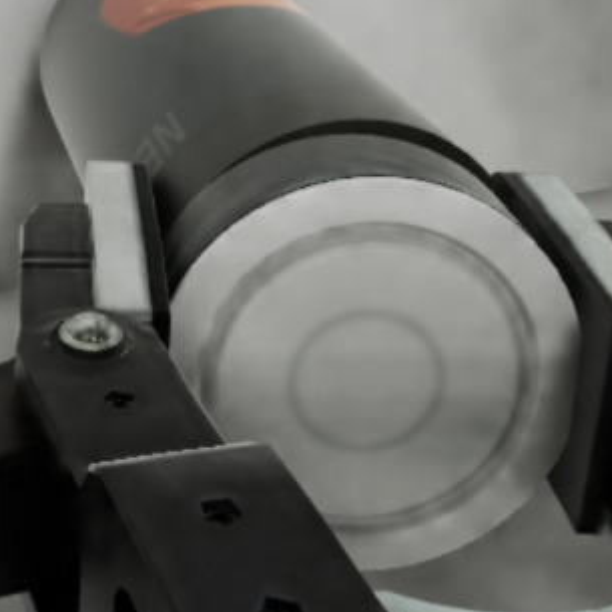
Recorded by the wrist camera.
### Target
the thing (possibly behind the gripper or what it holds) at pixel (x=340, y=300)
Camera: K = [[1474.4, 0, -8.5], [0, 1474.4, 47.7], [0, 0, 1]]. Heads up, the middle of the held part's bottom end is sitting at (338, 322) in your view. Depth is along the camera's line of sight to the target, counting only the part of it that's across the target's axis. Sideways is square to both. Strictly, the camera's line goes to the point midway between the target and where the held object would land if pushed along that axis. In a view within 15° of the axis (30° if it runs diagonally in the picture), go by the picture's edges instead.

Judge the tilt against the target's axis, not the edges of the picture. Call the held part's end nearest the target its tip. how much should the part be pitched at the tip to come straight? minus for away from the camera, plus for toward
+5.8°
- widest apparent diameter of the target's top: 386 px
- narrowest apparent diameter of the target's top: 334 px
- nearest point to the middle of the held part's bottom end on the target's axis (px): (354, 319)
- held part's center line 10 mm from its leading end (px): (360, 368)
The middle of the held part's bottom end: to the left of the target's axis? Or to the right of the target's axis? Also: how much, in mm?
1.5 mm left
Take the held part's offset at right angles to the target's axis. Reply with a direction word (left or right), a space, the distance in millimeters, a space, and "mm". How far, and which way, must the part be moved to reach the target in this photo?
right 1.5 mm
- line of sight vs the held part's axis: 27.7°
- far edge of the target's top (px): (435, 433)
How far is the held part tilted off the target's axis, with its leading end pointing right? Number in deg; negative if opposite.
+4.6
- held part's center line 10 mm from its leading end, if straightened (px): (372, 371)
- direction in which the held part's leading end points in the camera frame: [0.02, -0.25, 0.97]
